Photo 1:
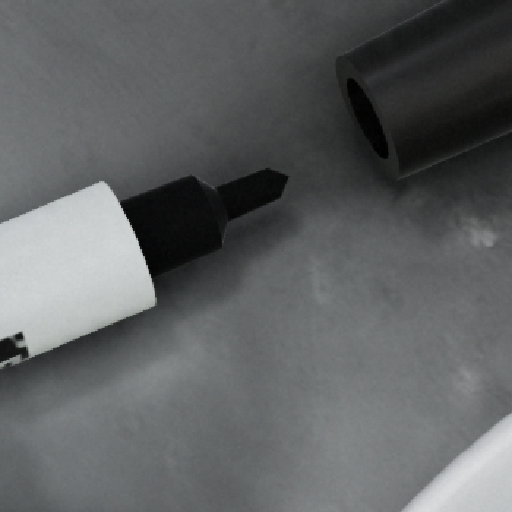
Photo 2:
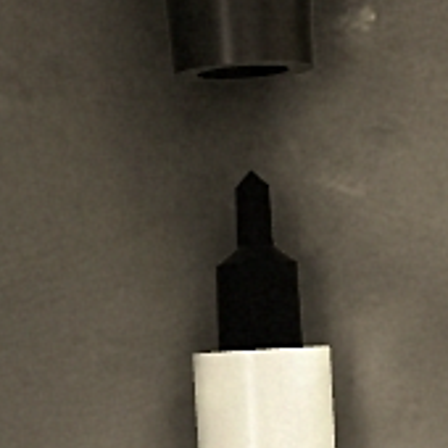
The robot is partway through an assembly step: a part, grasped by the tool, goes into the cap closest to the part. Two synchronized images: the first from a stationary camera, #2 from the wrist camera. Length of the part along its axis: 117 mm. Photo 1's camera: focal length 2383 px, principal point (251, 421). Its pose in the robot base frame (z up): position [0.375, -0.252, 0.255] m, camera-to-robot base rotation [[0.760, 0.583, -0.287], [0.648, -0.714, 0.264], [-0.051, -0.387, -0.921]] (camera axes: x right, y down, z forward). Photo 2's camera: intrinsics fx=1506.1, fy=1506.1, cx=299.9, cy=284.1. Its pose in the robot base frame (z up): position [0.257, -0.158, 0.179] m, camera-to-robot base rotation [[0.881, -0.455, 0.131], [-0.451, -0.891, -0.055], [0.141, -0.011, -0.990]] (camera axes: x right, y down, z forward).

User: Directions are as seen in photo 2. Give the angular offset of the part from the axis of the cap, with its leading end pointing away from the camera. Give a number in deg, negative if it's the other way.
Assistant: 3
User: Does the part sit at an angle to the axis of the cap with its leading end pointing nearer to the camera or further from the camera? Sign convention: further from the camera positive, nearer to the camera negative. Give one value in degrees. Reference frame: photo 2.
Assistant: 3
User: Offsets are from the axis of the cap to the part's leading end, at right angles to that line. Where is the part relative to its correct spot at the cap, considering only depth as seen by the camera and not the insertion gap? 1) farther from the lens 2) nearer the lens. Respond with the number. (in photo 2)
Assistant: 1
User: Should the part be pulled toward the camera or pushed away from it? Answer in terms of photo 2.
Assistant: pulled
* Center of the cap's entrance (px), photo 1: (367, 118)
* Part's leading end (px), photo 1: (289, 176)
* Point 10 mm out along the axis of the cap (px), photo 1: (291, 154)
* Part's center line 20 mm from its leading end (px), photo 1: (135, 240)
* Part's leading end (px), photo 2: (251, 169)
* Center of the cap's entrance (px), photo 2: (243, 72)
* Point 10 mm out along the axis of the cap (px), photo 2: (250, 160)
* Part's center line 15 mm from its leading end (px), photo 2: (258, 298)
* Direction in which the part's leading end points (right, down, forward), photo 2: [-0.06, -1.00, 0.05]
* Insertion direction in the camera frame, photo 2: [-0.07, -1.00, -0.01]
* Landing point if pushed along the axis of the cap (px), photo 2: (244, 76)
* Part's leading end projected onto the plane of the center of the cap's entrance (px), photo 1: (369, 137)
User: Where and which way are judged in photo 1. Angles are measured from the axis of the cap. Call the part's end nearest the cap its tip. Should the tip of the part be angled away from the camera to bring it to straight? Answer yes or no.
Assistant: no
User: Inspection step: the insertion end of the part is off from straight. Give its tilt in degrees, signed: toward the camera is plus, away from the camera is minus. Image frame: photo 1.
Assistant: -2°
